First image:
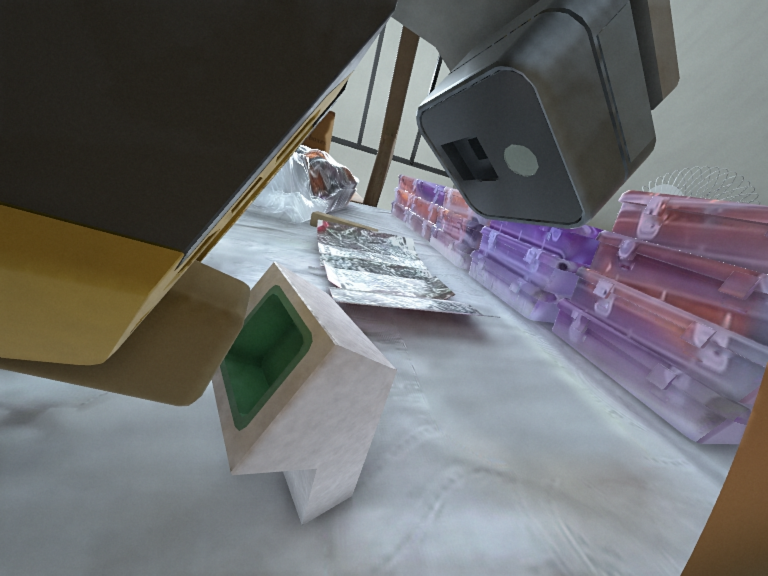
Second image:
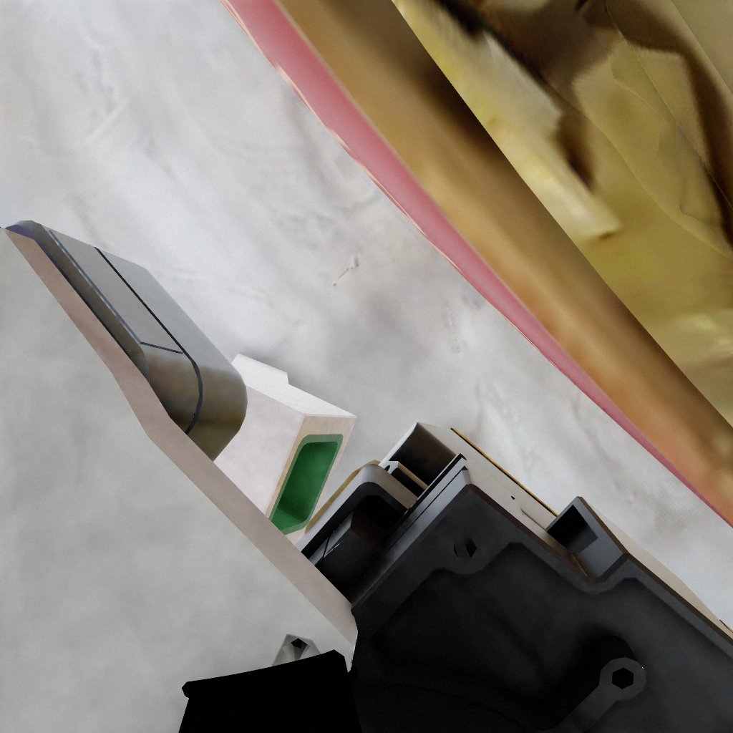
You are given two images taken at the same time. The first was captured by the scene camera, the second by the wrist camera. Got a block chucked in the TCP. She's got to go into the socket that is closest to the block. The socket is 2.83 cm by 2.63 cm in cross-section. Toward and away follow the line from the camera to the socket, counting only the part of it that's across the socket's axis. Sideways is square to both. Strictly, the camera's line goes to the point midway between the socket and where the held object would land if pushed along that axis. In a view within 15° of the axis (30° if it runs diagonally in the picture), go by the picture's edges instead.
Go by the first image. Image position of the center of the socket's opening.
(259,348)

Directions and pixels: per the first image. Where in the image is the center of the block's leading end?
(228,339)

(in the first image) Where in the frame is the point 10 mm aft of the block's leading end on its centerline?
(184,324)

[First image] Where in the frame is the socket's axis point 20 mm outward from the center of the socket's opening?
(187,325)

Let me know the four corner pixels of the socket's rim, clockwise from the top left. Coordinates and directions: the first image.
(273,290), (306,342), (241,422), (222,352)

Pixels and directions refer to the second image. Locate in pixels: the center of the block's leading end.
(338,491)

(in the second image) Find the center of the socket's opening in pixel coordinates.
(305,485)

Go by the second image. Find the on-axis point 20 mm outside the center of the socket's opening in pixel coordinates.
(361,515)

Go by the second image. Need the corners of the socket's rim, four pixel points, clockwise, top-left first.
(303,443), (340,441), (307,521), (265,535)

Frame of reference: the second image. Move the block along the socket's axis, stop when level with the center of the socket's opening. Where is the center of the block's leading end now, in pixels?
(307,475)

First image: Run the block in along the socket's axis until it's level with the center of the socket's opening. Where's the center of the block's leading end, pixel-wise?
(266,351)

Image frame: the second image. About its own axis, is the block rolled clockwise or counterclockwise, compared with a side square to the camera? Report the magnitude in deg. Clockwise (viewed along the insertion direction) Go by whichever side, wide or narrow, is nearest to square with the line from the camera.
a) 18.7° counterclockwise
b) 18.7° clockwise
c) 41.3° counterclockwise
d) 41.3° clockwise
a

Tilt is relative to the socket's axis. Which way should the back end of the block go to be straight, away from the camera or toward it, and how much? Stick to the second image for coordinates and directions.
Toward the camera, 13.8 degrees.

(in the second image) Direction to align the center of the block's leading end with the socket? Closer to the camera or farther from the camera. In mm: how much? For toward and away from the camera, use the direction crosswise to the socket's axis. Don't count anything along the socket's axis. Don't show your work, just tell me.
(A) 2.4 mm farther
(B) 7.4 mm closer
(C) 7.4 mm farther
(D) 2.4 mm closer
A

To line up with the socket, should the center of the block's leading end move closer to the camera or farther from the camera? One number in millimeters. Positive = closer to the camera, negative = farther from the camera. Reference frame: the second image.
-2.4

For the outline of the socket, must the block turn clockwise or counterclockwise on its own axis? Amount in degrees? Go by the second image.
counterclockwise, 0.2°

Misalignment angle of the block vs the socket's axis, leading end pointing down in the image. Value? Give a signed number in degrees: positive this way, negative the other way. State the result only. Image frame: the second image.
-15.5

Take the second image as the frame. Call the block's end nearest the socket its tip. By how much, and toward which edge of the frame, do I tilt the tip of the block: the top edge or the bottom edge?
15.5° toward the bottom edge

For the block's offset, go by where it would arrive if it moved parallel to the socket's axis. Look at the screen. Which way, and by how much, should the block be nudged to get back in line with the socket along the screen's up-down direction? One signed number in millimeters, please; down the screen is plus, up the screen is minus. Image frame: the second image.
+2.9 mm

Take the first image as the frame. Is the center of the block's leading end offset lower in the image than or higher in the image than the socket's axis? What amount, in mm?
lower, 0.3 mm
